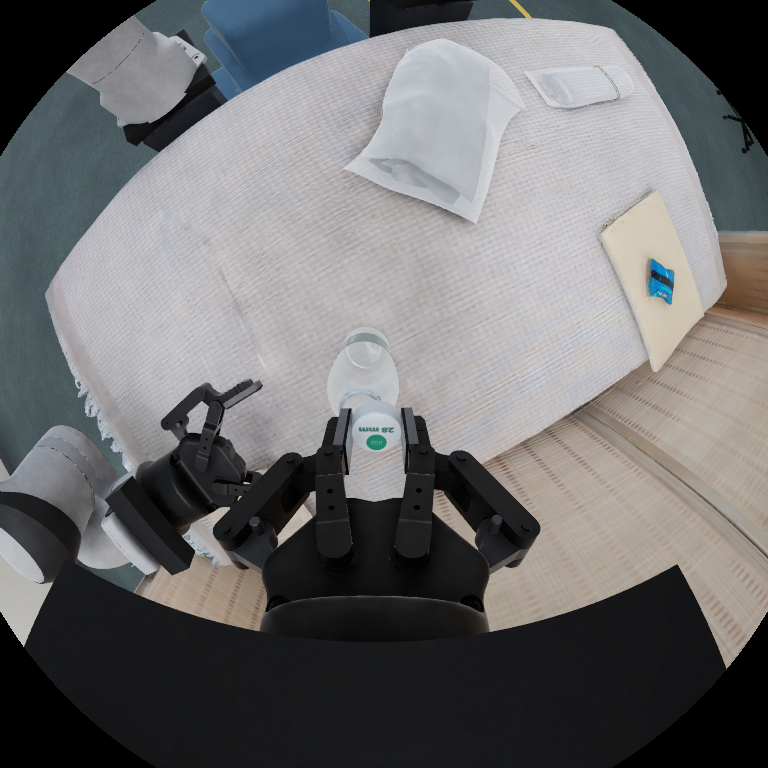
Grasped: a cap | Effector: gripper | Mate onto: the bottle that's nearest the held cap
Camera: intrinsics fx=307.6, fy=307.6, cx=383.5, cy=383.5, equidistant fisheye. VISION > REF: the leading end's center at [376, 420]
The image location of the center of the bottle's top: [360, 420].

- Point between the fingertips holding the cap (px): [376, 426]
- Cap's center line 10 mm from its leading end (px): [376, 430]
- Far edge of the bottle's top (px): [360, 438]
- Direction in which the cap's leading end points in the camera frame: [-0.02, -0.48, 0.88]
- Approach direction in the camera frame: [-0.04, -0.29, 0.96]
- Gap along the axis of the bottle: 4.8 mm
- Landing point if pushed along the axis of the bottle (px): [376, 417]
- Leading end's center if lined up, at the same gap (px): [360, 423]
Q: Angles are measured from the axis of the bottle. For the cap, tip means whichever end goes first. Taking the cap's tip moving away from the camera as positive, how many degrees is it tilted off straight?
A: -12°
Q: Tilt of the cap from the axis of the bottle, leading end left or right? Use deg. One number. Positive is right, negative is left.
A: 1
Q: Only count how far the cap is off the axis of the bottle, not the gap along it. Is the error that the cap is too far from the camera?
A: No
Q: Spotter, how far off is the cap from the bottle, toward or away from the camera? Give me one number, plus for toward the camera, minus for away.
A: +1.8 mm
